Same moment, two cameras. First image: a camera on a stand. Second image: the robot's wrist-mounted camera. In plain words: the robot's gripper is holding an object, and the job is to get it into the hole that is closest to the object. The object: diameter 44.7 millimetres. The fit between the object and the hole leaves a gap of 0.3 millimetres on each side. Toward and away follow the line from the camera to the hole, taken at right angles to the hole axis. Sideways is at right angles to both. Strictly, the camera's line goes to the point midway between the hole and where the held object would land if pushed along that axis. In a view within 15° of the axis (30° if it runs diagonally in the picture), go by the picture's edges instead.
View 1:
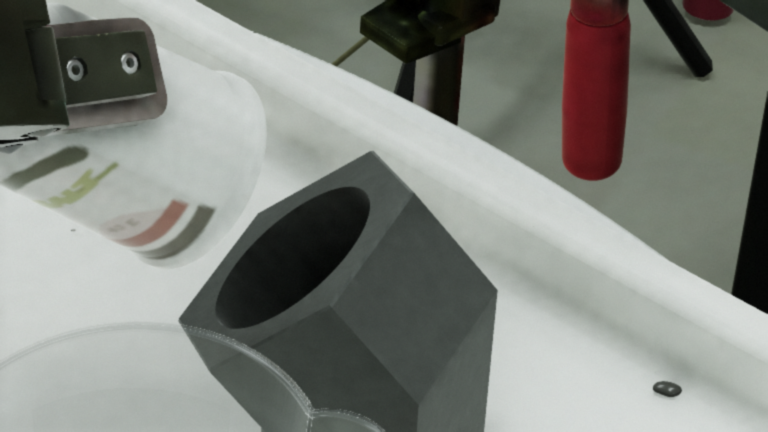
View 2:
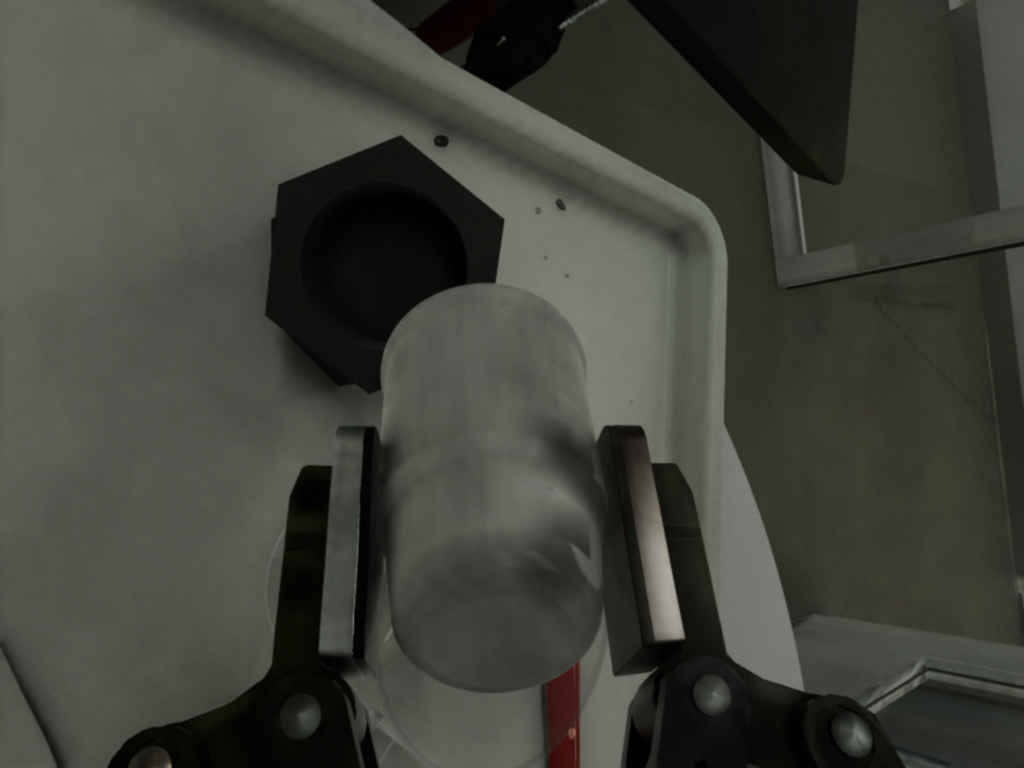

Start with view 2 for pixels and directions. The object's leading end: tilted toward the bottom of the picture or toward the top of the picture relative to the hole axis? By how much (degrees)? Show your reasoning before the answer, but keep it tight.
Leading end at [484, 374]
50 mm back along its center line: [493, 536]
If it were straight, that would be at [486, 414]
The difference has a component of 129.1 px toward the bottom of the picture
At about 6.18 px/mm, that's 129.1 / 6.18 = 20.9 mm
Its back end leans asin(20.9 / 50) = 25° that way, so its leading end points toward the top of the picture
Answer: Up, 25°
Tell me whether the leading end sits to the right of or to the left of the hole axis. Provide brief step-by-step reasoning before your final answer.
Leading end at [484, 374], hole at [384, 267]
Gap along the axis ≈ 43.9 mm
Pushed straight in, it lands at [483, 354]
Its miss has a component of 97.9 px to the right
Scale that way ≈ 3.63 px/mm
Offset = 97.9 / 3.63 = 27.0 mm
Answer: Right
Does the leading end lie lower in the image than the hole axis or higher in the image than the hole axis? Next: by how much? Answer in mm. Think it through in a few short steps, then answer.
Leading end at [484, 374], hole at [384, 267]
Gap along the axis ≈ 43.9 mm
Pushed straight in, it lands at [483, 354]
Its miss has a component of 87.2 px toward the bottom of the picture
Scale that way ≈ 3.63 px/mm
Offset = 87.2 / 3.63 = 24.0 mm
Answer: Lower, 24.0 mm
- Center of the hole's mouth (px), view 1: [292, 256]
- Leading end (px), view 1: [198, 172]
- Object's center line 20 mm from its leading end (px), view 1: [126, 139]
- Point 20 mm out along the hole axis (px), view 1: [238, 196]
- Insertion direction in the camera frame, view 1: [0.60, 0.69, 0.39]
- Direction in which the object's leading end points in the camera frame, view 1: [0.71, 0.34, 0.62]
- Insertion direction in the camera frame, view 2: [-0.04, -0.14, 0.99]
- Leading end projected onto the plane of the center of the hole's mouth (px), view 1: [323, 312]
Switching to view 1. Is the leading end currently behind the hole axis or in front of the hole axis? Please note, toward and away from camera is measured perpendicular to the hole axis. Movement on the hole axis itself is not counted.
In front
